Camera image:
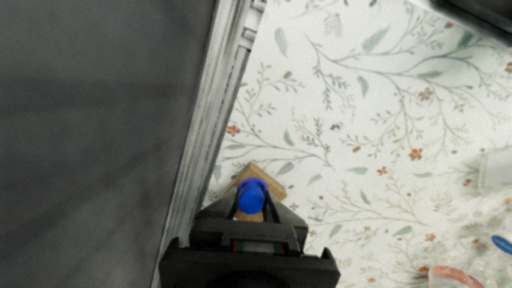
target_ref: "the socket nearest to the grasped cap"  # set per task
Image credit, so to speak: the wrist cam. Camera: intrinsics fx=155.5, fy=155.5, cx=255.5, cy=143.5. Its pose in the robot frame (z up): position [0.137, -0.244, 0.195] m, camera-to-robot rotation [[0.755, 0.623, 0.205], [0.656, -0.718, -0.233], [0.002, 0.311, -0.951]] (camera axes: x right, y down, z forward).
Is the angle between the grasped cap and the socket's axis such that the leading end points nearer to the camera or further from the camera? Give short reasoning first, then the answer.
If it were straight, the grasped cap would be seen about 37° from end-on
It's seen about 30° from end-on
Its back end leans 37 - 30 = 7° nearer to the camera, so its leading end points further from the camera
So: further

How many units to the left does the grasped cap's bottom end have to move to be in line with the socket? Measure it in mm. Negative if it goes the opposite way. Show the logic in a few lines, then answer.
Leading end at [250, 195], socket at [253, 190]
Gap along the axis ≈ 11.5 mm
Pushed straight in, it lands at [251, 190]
Its miss has a component of 1.9 px to the left
Scale that way ≈ 0.77 px/mm
Offset = 1.9 / 0.77 = 2.5 mm
So: -2.5

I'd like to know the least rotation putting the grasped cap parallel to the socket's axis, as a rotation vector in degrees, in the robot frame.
[6, 3, 0]

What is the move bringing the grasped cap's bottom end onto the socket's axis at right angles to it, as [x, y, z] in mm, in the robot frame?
[2.2, 1.2, 0.0]

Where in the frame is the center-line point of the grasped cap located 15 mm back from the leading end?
[250, 202]

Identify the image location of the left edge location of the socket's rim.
[240, 190]

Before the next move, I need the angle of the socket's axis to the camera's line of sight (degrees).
35 degrees

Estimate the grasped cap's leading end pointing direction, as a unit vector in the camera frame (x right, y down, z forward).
[-0.02, -0.20, 0.98]

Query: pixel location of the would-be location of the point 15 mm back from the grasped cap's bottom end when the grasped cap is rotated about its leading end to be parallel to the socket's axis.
[250, 203]

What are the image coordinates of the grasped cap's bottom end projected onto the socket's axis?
[252, 196]
